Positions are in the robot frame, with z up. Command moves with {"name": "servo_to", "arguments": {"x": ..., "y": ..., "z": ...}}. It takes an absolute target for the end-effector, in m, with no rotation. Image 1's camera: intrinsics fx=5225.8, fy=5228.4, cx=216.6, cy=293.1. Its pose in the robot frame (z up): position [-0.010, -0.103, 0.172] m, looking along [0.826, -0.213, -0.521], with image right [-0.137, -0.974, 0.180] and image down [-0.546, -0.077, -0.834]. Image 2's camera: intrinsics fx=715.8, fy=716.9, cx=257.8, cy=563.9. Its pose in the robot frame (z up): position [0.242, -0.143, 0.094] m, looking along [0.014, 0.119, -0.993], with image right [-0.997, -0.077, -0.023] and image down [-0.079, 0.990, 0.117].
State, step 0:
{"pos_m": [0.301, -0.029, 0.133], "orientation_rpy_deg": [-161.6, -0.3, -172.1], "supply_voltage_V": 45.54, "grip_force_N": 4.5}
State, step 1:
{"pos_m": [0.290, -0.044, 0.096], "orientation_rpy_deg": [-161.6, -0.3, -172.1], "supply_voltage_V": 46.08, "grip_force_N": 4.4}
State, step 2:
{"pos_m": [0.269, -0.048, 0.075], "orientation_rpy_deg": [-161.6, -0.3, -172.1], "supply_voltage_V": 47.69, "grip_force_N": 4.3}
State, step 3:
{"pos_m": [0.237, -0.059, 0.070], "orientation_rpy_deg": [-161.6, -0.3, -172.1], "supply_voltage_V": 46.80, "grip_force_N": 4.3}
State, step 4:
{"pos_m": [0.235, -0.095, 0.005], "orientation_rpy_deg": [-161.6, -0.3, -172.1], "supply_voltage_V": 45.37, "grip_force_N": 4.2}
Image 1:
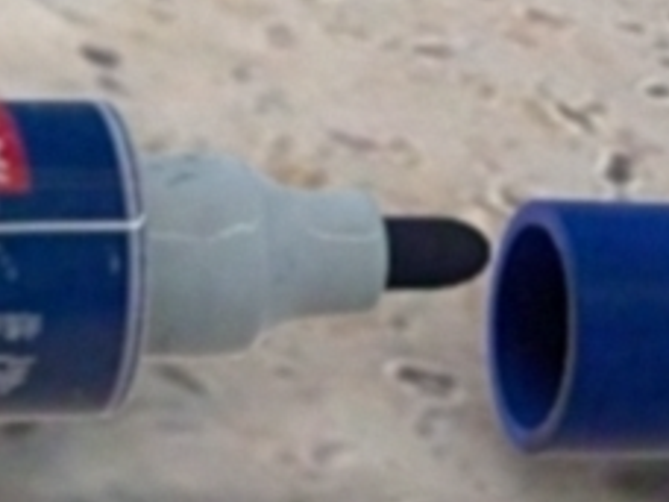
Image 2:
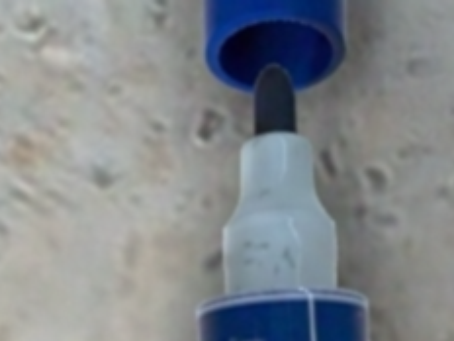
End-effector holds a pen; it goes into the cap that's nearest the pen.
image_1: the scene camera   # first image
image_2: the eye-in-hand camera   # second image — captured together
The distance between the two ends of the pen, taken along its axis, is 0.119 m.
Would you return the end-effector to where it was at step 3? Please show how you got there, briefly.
Now at [0.235, -0.095, 0.005]
Move by [0.002, 0.036, 0.065]
x: 0.235 + 0.002 = 0.237
y: -0.095 + 0.036 = -0.059
z: 0.005 + 0.065 = 0.070
=> {"name": "servo_to", "arguments": {"x": 0.237, "y": -0.059, "z": 0.070}}
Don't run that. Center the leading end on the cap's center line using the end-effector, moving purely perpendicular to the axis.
{"name": "servo_to", "arguments": {"x": 0.235, "y": -0.095, "z": 0.000}}
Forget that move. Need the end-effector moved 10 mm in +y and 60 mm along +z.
{"name": "servo_to", "arguments": {"x": 0.235, "y": -0.085, "z": 0.065}}
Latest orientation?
[-161.6, -0.3, -172.1]
